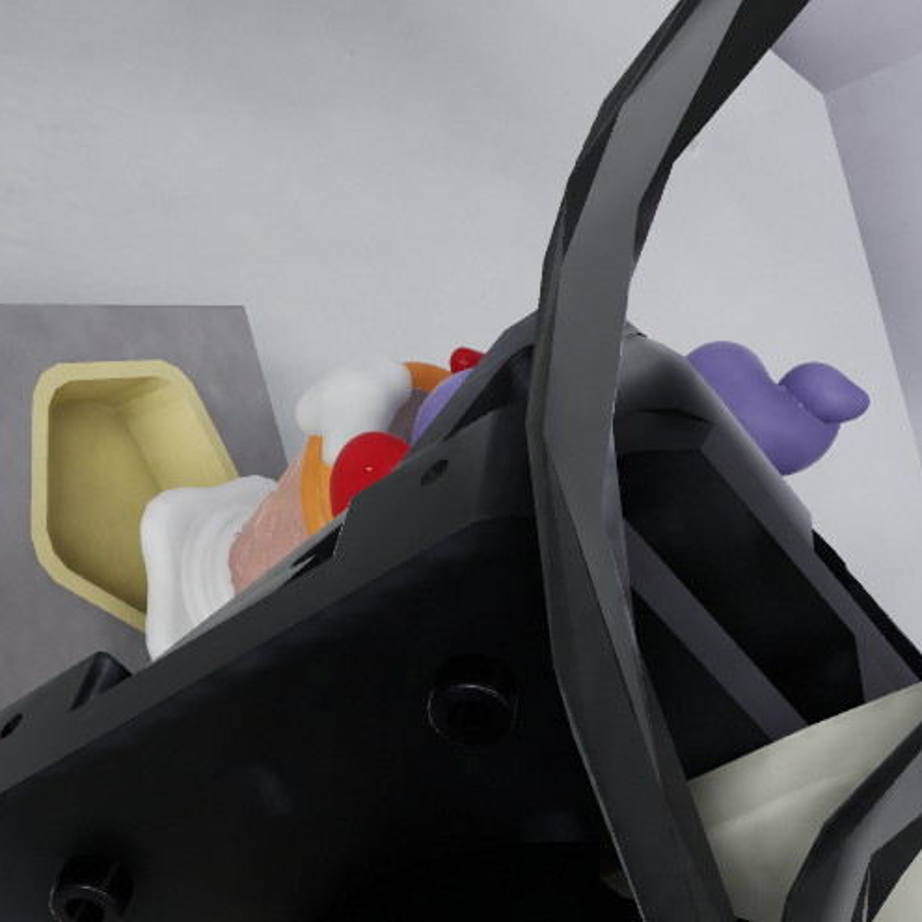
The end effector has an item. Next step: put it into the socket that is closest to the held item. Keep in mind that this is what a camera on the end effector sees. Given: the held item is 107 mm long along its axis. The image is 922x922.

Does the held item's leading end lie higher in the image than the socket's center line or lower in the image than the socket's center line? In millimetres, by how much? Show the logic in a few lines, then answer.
Leading end at x=238, y=599, socket at x=144, y=492
Gap along the axis ≈ 8.8 mm
Pushed straight in, it lands at x=199, y=612
Its miss has a component of 130.7 px toward the bottom of the picture
Scale that way ≈ 6.14 px/mm
Offset = 130.7 / 6.14 = 21.3 mm
Final answer: Lower, 21.3 mm
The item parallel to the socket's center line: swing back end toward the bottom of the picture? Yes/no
Yes
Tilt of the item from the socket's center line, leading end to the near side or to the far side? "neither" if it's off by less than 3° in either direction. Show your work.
If it were straight, the item would be seen about 49° from end-on
It's seen about 44° from end-on
Its back end leans 49 - 44 = 5° to the near side, so its leading end points to the far side
Final answer: Far side
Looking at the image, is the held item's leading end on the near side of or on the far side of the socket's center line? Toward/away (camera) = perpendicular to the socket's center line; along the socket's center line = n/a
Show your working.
Leading end at x=238, y=599, socket at x=144, y=492
Gap along the axis ≈ 8.8 mm
Pushed straight in, it lands at x=199, y=612
Its miss has a component of 13.0 px to the far side
Scale that way ≈ 4.31 px/mm
Offset = 13.0 / 4.31 = 3.0 mm
Final answer: Far side
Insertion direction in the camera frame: [-0.81, 0.30, 0.50]
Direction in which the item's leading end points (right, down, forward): [-0.74, 0.38, 0.56]
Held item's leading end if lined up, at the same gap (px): x=183, y=477
